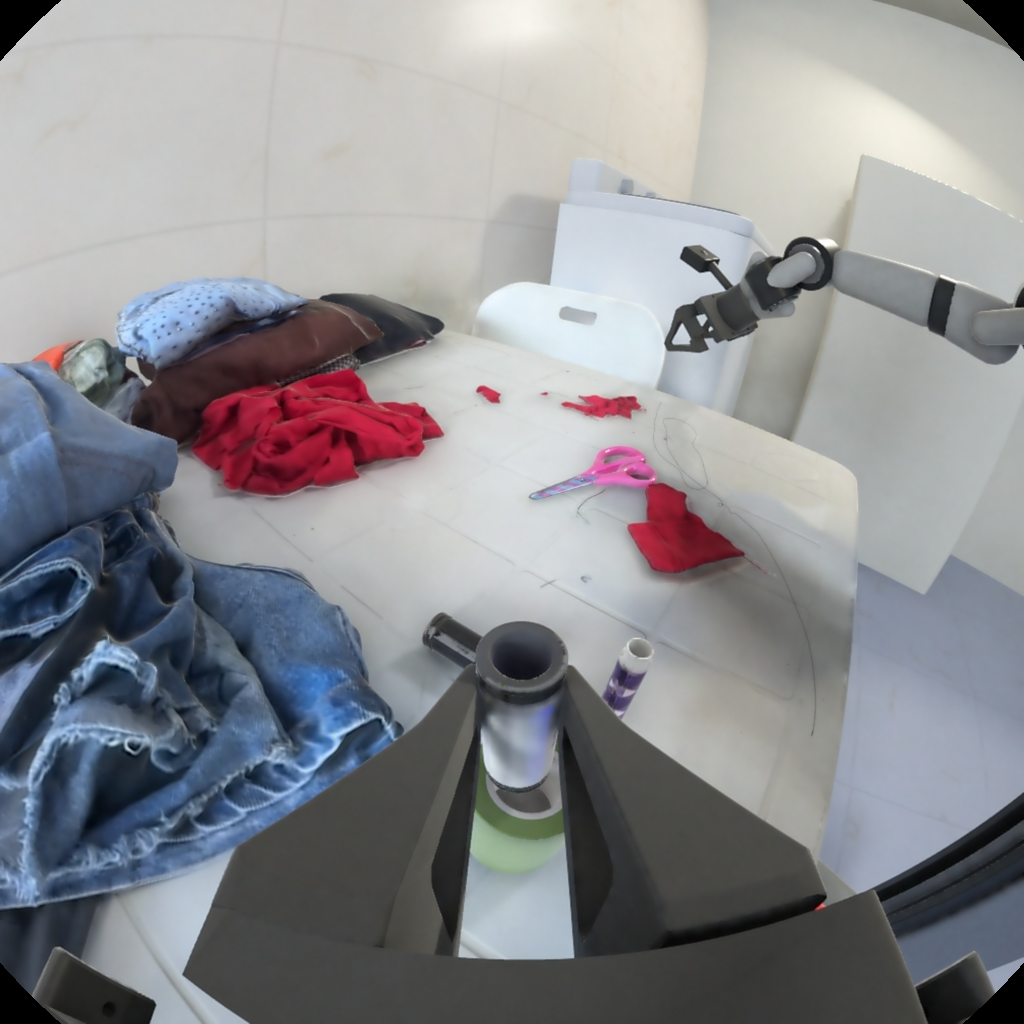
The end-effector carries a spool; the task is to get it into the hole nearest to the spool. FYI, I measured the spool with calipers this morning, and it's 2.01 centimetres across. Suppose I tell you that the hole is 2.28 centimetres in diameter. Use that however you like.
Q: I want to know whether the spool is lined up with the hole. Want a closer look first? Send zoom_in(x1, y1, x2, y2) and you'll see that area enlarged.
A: zoom_in(400, 630, 670, 900)
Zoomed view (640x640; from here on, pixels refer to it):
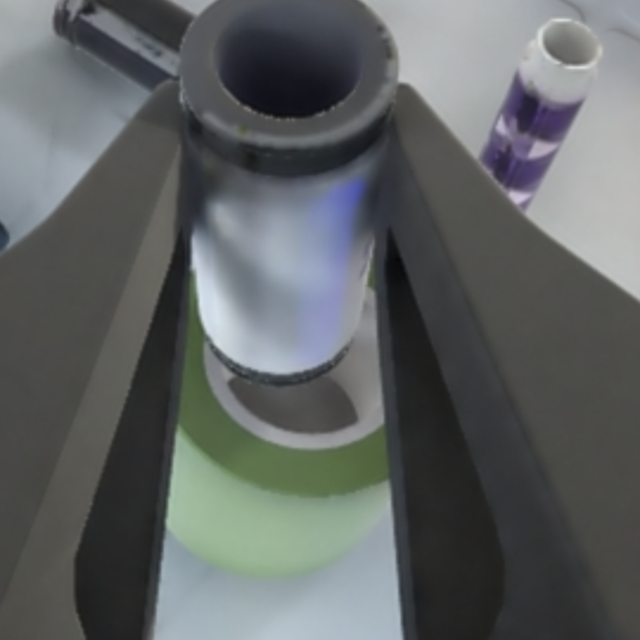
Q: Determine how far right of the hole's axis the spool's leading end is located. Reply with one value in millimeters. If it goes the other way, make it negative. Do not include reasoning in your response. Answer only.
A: -4.8
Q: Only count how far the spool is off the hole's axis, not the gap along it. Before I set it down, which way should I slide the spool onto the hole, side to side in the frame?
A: Right
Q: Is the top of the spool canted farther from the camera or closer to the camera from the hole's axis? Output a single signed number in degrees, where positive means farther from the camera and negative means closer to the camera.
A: -2
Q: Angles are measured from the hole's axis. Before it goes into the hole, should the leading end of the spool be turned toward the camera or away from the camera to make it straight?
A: toward
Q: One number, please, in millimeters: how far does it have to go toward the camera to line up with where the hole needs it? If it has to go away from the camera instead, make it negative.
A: +2.9 mm
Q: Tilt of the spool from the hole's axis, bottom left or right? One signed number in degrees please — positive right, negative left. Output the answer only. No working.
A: +5
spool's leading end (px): [280, 320]
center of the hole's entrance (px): [308, 355]
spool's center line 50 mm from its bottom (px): [287, 101]
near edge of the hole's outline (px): [286, 431]
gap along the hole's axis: 2.0 mm
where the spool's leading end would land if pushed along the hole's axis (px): [278, 327]
